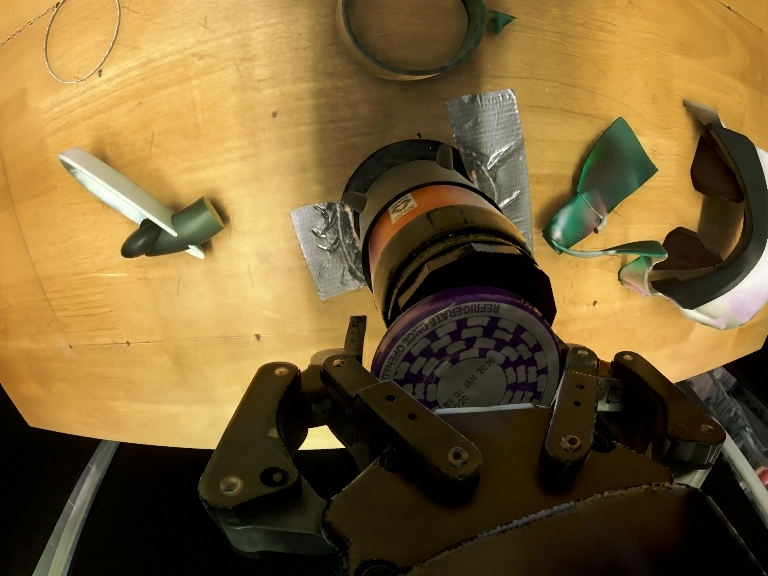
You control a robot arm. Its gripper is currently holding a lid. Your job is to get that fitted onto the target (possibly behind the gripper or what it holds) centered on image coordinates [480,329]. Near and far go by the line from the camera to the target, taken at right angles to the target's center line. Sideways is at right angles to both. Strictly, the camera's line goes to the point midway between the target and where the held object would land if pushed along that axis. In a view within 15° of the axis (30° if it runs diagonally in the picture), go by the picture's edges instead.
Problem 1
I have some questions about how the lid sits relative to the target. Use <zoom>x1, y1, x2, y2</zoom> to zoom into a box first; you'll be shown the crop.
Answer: <zoom>290, 180, 610, 500</zoom>
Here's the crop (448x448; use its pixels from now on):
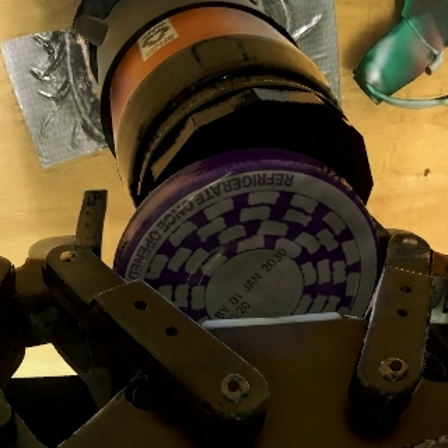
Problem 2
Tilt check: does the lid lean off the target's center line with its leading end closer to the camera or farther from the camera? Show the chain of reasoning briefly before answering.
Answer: If it were straight, the lid would be seen about 45° from end-on
It's seen about 34° from end-on
Its back end leans 45 - 34 = 11° closer to the camera, so its leading end points farther from the camera
Final answer: farther
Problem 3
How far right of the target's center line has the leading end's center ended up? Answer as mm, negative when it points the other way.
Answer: -11.1
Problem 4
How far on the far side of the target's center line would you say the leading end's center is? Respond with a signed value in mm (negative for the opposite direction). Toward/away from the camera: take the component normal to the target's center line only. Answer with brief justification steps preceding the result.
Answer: Leading end at (247,276), target at (267,209)
Gap along the axis ≈ 9.0 mm
Pushed straight on, it lands at (238,253)
Its miss has a component of 28.3 px farther from the camera
Scale that way ≈ 2.93 px/mm
Offset = 28.3 / 2.93 = 9.7 mm
Final answer: +9.7
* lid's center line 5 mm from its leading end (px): (252,286)
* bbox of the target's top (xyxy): [150, 99, 372, 295]
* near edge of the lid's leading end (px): (192,162)
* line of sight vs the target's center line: 39°
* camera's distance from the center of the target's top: 12.8 cm
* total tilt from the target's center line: 11°
